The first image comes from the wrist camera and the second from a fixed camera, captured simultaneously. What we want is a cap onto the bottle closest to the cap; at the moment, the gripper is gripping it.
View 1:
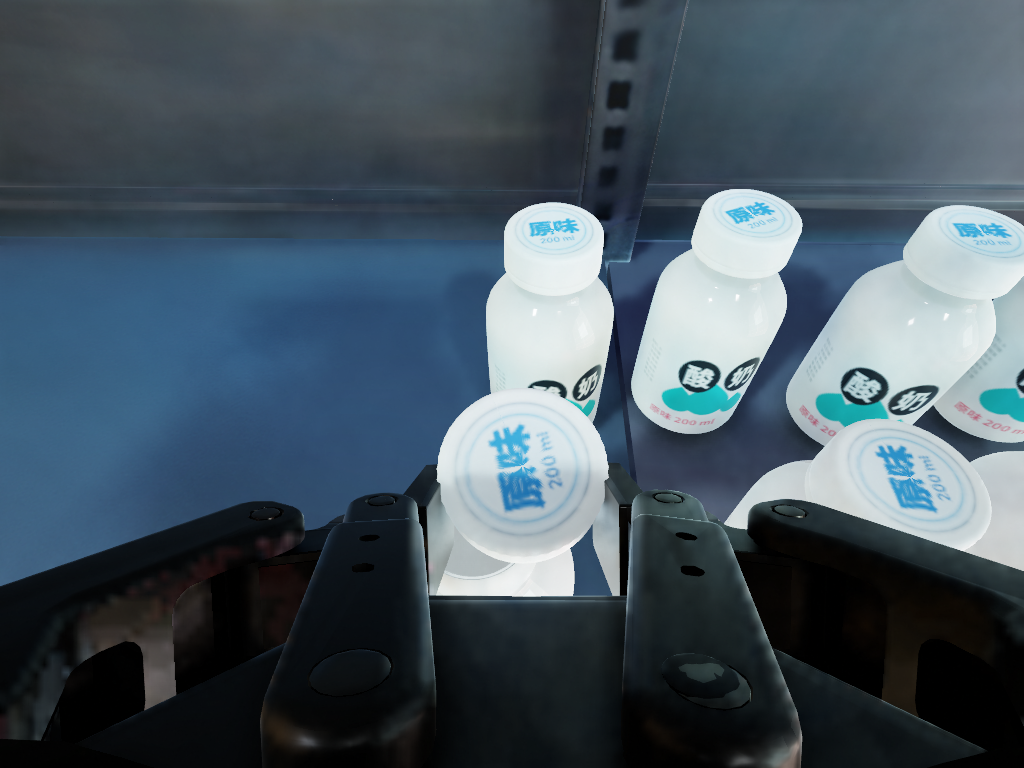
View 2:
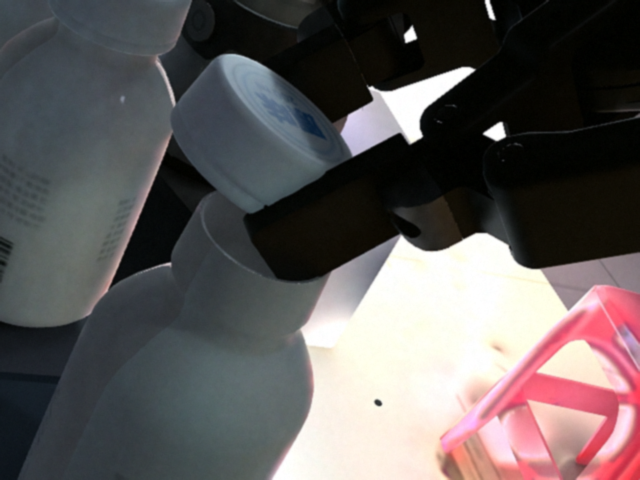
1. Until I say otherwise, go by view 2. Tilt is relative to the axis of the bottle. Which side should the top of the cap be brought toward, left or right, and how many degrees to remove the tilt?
Left, 13.3°
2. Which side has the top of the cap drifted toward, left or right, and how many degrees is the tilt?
Right, 13.3°
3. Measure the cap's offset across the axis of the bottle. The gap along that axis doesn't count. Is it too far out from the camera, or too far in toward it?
Too far out from the camera, 7.3 mm.
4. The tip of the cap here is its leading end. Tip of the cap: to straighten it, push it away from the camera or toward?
Away
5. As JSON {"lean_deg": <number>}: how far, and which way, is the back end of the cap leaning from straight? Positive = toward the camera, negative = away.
{"lean_deg": -7.5}
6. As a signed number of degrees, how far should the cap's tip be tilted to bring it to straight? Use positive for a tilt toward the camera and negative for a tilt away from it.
-7.5°
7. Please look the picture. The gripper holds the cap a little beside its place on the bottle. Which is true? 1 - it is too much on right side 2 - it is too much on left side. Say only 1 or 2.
2
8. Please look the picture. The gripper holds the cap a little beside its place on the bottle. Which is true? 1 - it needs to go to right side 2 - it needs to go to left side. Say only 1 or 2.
1
